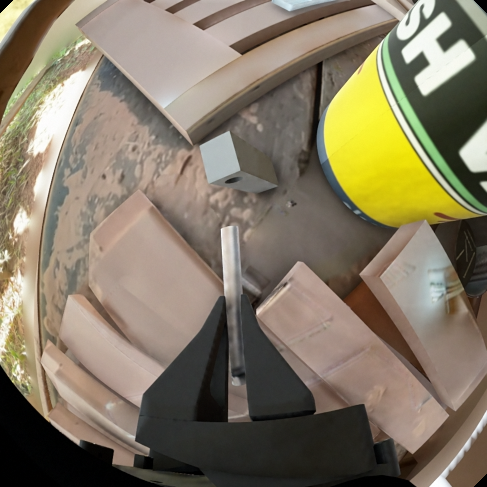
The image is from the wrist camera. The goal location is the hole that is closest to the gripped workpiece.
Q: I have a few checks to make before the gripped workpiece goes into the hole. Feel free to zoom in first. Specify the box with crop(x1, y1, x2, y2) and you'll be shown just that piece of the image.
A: crop(150, 130, 300, 280)
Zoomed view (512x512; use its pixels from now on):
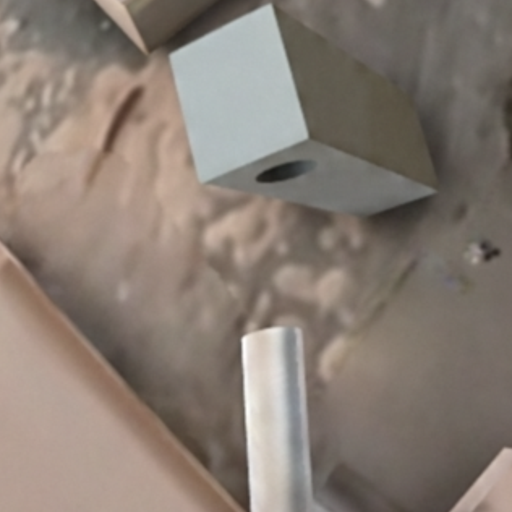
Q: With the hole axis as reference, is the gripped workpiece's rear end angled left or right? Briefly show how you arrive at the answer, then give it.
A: Leading end at (272, 332)
30 mm back along its center line: (283, 501)
If it were straight, that would be at (314, 495)
The difference has a component of 30.0 px left
At about 5.72 px/mm, that's 30.0 / 5.72 = 5.2 mm
Its rear end leans asin(5.2 / 30) = 10° that way, so its leading end points right
Answer: left
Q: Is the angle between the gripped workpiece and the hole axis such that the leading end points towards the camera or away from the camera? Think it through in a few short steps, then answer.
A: If it were straight, the gripped workpiece would be seen about 85° from end-on
It's seen about 74° from end-on
Its rear end leans 85 - 74 = 11° towards the camera, so its leading end points away from the camera
Answer: away
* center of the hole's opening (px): (286, 171)
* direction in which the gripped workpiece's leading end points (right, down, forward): [-0.07, -0.98, 0.20]
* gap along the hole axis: 28.5 mm
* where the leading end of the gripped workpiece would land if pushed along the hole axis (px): (233, 181)
